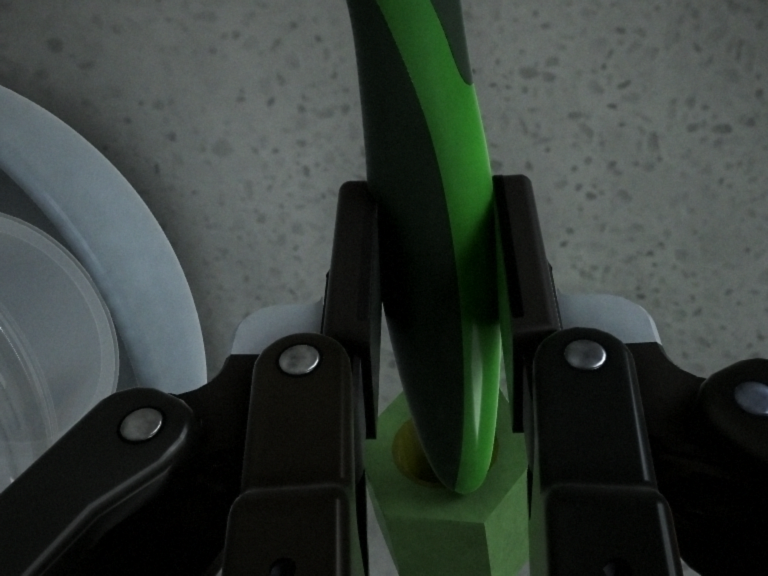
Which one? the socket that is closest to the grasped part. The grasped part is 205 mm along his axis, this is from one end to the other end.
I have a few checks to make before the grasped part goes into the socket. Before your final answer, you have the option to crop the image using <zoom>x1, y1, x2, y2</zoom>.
<zoom>300, 136, 740, 576</zoom>
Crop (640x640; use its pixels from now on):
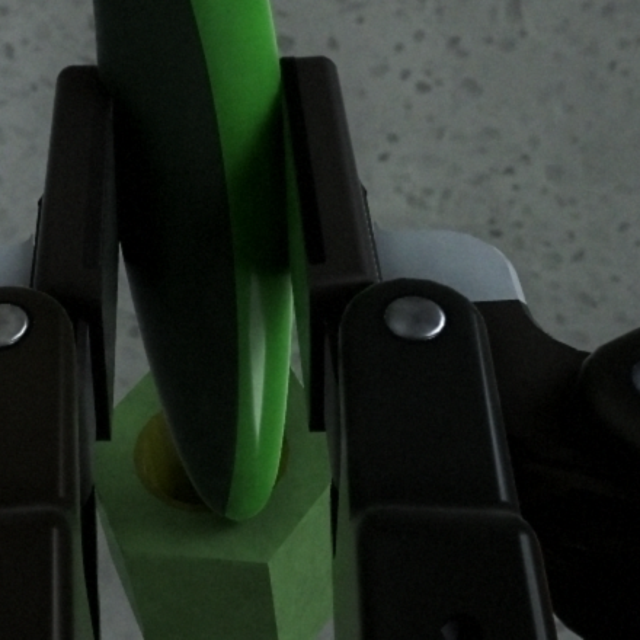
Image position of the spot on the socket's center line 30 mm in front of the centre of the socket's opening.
[185, 309]
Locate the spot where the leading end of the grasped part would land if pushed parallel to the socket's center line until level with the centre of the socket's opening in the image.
[240, 514]
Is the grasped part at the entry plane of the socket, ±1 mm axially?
yes
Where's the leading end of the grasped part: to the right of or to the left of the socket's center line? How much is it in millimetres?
right, 3 mm
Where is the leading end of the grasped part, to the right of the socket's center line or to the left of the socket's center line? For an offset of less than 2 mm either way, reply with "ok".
right
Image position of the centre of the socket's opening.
[210, 452]
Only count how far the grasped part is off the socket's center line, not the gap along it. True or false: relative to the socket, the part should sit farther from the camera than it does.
True
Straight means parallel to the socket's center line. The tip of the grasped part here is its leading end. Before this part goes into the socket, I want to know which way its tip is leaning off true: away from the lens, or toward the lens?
Toward the lens
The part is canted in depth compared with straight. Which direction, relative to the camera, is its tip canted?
Toward the camera
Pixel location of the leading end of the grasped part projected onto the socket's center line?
[210, 449]
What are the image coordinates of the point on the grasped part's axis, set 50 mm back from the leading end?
[195, 174]
